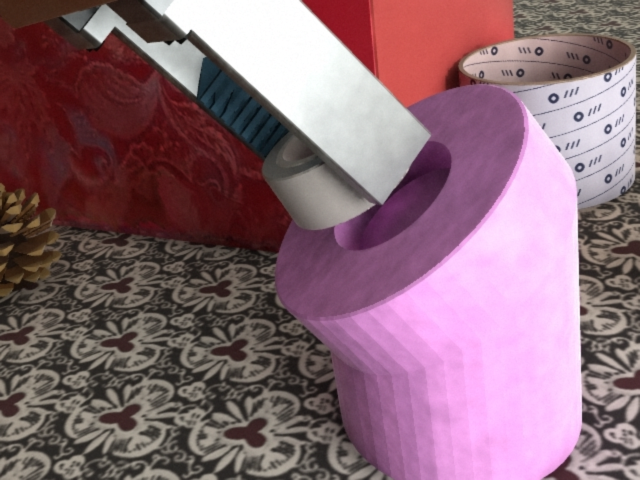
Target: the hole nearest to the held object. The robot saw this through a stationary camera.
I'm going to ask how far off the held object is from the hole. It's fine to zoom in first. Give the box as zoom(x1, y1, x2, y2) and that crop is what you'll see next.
zoom(200, 20, 500, 320)
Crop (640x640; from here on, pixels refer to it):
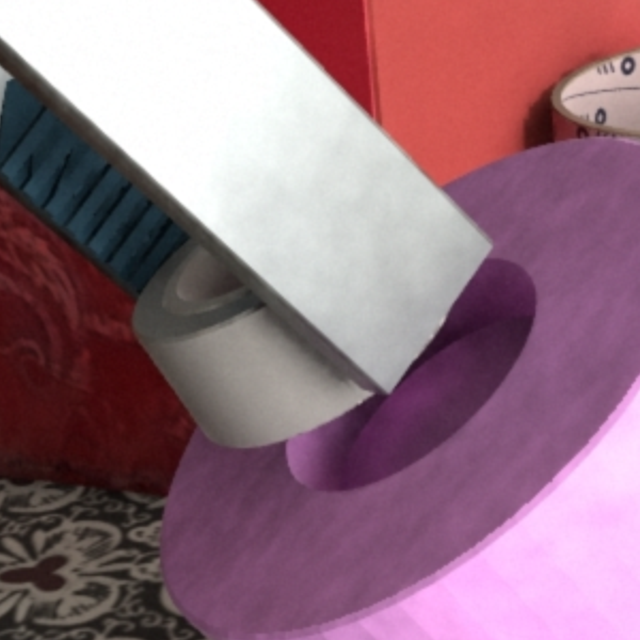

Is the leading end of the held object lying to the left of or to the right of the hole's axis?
Left

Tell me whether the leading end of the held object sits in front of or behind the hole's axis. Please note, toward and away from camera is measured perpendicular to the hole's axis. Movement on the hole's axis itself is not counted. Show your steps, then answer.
Leading end at [327, 353], hole at [407, 372]
Gap along the axis ≈ 4.2 mm
Pushed straight in, it lands at [346, 374]
Its miss has a component of 39.6 px away from the viewer
Scale that way ≈ 3.43 px/mm
Offset = 39.6 / 3.43 = 11.5 mm
Answer: Behind

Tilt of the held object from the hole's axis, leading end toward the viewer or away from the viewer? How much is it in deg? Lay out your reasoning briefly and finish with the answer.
Leading end at [327, 353]
10 mm back along its center line: [289, 295]
If it were straight, that would be at [281, 303]
The difference has a component of 1.4 px away from the viewer
At about 3.03 px/mm, that's 1.4 / 3.03 = 0.5 mm
Its tail end leans asin(0.5 / 10) = 3° that way, so its leading end points toward the viewer
Answer: Toward, 3°

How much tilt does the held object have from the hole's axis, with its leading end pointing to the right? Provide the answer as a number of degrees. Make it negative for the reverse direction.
-9

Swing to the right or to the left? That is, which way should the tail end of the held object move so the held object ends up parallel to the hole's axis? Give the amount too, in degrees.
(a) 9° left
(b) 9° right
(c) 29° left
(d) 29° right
a

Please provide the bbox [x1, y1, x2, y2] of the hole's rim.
[286, 258, 535, 491]

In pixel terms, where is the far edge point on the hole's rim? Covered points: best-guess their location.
[360, 323]

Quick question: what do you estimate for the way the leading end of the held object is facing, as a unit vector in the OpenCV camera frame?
[0.52, 0.75, 0.42]

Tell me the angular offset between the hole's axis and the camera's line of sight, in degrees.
62°
